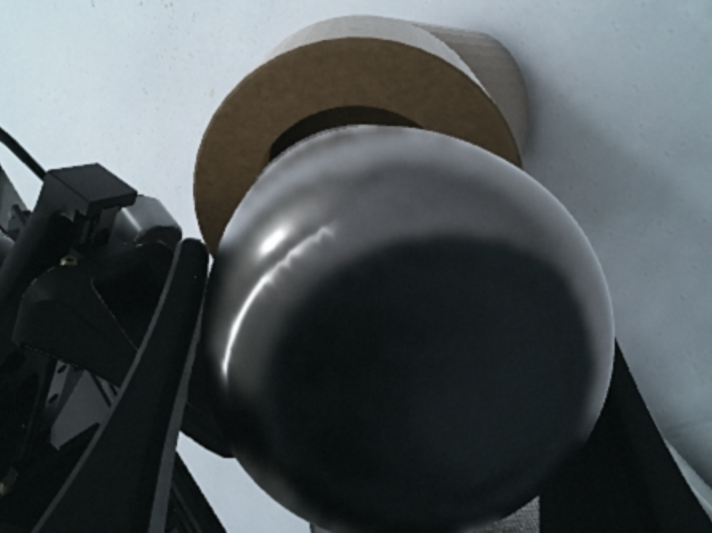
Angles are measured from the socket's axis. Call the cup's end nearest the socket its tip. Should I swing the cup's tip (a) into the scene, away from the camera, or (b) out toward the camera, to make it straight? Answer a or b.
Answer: b

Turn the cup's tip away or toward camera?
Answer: toward

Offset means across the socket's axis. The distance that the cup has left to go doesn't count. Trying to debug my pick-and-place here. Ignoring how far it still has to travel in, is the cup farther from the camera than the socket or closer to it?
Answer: Closer

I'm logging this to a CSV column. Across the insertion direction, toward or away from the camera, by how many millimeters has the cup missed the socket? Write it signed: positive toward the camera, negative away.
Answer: 9.9

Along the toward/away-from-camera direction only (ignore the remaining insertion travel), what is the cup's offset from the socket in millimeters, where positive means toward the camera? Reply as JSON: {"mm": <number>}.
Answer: {"mm": 9.9}

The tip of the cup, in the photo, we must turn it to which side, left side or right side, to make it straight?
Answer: right

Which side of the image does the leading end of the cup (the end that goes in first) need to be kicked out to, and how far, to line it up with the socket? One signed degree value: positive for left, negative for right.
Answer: -8.8°

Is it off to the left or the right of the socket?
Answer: right

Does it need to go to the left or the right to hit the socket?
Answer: left
